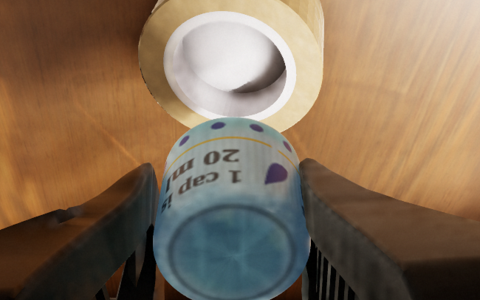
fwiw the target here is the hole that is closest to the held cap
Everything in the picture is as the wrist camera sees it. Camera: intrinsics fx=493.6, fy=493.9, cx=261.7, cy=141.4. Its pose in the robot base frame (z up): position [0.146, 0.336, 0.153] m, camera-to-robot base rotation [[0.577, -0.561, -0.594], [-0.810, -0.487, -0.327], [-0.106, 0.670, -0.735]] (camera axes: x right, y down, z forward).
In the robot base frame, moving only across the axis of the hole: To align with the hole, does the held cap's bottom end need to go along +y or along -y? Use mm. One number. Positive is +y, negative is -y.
8.0
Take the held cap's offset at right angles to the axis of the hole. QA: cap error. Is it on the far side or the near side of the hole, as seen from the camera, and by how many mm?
Far side, 2.4 mm
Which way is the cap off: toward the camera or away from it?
Away from the camera, 2.4 mm.
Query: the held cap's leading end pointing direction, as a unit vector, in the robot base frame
[-0.28, -0.02, -0.96]
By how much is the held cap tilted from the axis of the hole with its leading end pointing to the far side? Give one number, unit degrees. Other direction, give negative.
15
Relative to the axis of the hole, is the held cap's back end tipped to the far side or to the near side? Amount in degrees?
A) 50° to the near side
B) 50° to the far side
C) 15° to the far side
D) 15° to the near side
D
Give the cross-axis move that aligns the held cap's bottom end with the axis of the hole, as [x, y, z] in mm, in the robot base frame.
[-0.8, 8.0, 0.0]
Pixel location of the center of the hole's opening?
[229, 72]
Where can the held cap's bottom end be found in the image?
[233, 175]
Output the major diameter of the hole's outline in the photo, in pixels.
115 px
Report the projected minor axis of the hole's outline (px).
94 px
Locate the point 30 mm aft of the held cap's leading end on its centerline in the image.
[232, 255]
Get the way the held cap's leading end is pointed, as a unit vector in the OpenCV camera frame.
[-0.05, -0.48, 0.88]
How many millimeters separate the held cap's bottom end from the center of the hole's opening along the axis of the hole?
39.1 mm
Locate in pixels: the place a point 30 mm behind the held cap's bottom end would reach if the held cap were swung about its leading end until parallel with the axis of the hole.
[211, 279]
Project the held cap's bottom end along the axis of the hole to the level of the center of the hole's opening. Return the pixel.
[251, 84]
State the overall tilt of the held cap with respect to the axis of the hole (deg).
16°
